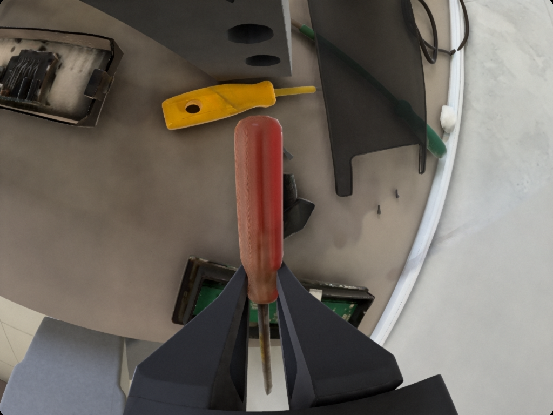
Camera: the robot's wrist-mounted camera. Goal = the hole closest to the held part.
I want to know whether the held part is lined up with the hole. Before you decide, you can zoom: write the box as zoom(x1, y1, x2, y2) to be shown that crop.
zoom(70, 0, 390, 320)
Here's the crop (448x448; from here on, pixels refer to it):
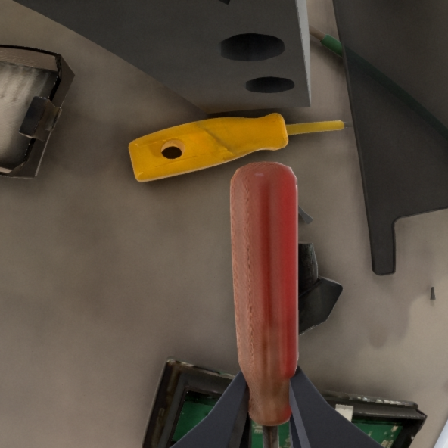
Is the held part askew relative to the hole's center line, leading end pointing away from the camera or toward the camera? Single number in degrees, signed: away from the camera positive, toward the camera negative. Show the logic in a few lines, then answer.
Leading end at [264, 161]
50 mm back along its center line: [268, 338]
If it were straight, that would be at [268, 339]
The difference has a component of 0.2 px away from the camera
At about 1.39 px/mm, that's 0.2 / 1.39 = 0.1 mm
Its rear end leans asin(0.1 / 50) = 0° that way
=> 0
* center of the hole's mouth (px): [250, 48]
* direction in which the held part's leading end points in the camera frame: [-0.01, -0.96, -0.28]
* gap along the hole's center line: 34.1 mm
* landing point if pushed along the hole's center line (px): [263, 46]
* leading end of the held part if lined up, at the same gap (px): [250, 162]
